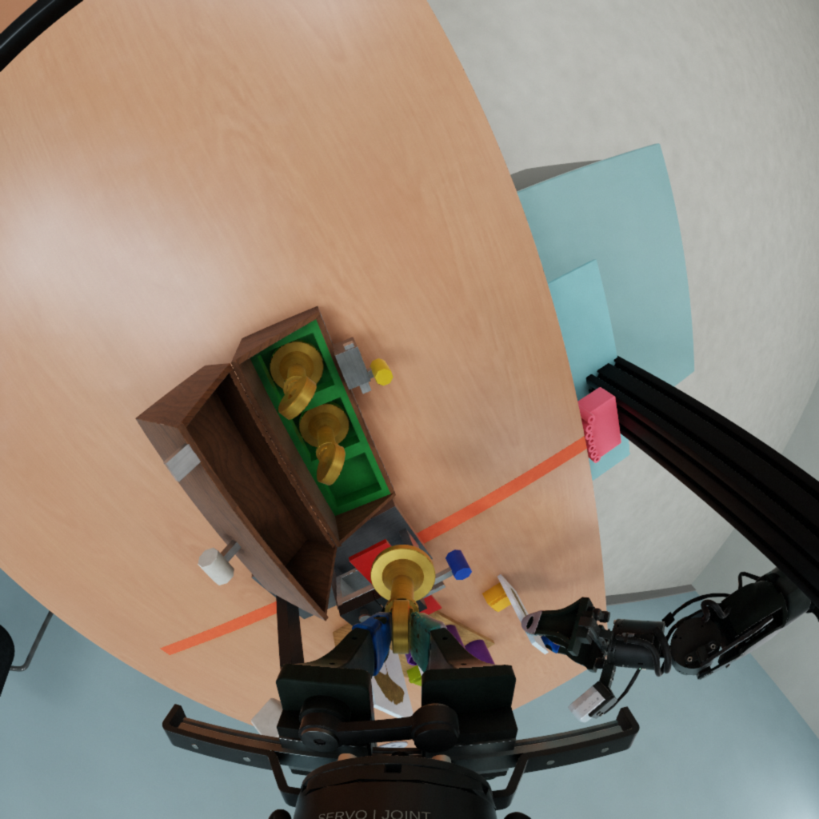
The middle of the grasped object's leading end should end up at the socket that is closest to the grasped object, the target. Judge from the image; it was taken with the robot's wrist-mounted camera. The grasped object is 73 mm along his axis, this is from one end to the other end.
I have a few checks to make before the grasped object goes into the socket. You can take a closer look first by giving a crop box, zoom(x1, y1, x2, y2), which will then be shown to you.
zoom(180, 370, 600, 790)
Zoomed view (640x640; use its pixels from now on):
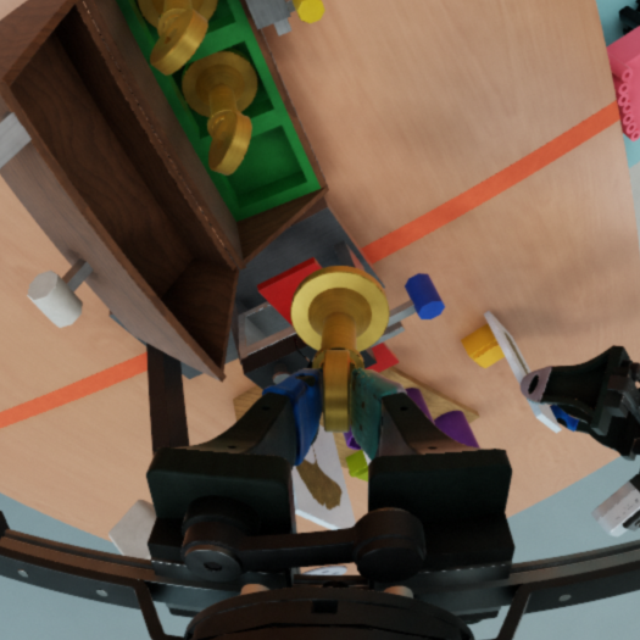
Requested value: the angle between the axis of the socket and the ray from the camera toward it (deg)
37
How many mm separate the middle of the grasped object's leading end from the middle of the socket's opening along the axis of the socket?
112.8 mm
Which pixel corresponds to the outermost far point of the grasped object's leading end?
(347, 348)
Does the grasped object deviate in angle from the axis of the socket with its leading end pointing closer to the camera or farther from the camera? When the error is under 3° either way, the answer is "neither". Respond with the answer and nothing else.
Farther
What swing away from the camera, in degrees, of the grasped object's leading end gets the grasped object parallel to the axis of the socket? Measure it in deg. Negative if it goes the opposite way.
-24
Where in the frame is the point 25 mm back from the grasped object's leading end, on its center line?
(339, 339)
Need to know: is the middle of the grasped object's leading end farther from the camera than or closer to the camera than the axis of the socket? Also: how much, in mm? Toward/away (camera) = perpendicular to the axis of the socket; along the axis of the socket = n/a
3.8 mm closer
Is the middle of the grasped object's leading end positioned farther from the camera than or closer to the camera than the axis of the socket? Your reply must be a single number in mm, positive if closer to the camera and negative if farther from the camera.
3.8
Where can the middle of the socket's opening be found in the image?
(259, 168)
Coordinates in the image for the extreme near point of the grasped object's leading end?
(332, 265)
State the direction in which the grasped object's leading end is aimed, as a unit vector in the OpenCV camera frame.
[0.00, -0.09, 1.00]
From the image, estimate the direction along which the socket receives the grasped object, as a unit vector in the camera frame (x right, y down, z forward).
[-0.26, -0.44, 0.86]
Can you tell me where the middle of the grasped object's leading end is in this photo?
(340, 308)
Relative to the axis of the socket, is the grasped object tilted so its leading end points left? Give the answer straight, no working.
No
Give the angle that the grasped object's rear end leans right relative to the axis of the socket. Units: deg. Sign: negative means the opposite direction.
-11
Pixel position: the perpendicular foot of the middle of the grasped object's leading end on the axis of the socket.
(299, 325)
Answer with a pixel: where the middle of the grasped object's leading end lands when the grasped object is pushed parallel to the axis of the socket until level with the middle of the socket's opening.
(289, 154)
